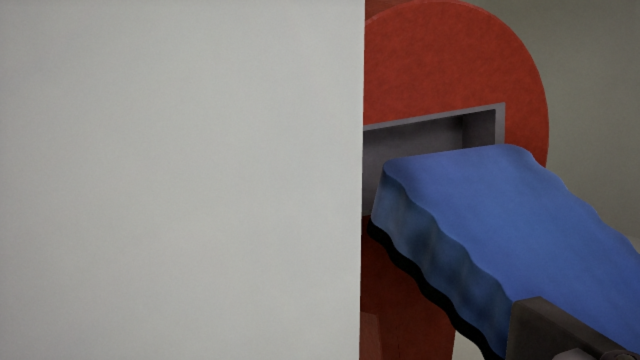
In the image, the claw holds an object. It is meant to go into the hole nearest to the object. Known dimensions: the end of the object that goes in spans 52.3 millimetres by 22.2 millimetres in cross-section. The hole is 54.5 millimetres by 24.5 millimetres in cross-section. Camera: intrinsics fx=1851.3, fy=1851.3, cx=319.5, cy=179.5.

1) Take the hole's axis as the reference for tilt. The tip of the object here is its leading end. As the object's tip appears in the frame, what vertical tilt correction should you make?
Tip tilted down

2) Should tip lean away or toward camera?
away

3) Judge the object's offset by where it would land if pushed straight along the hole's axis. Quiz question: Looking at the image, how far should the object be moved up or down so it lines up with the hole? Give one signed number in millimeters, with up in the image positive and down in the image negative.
+4 mm

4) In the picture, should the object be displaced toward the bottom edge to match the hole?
No

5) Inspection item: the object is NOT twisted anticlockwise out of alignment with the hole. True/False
True

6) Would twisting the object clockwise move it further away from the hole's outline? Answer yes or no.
Yes

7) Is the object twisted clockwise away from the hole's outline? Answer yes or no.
Yes
